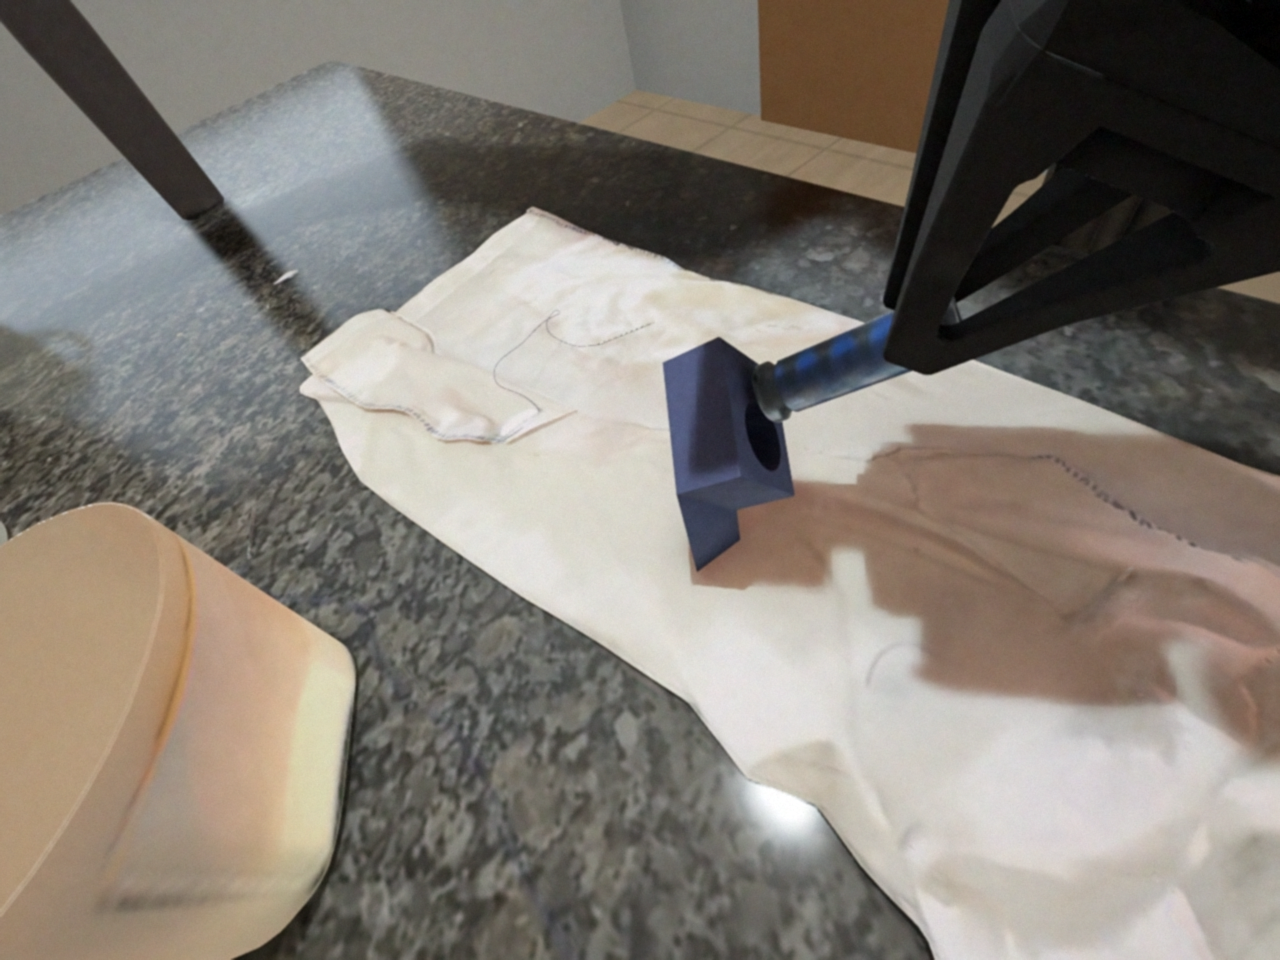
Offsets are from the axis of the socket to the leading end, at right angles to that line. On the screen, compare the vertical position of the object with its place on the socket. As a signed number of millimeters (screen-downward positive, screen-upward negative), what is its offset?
-12.5 mm
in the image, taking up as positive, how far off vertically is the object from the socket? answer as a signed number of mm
+12.5 mm
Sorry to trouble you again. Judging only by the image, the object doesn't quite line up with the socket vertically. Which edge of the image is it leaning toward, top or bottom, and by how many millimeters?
Top, 12.5 mm
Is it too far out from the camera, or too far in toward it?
Too far out from the camera, 6.7 mm.
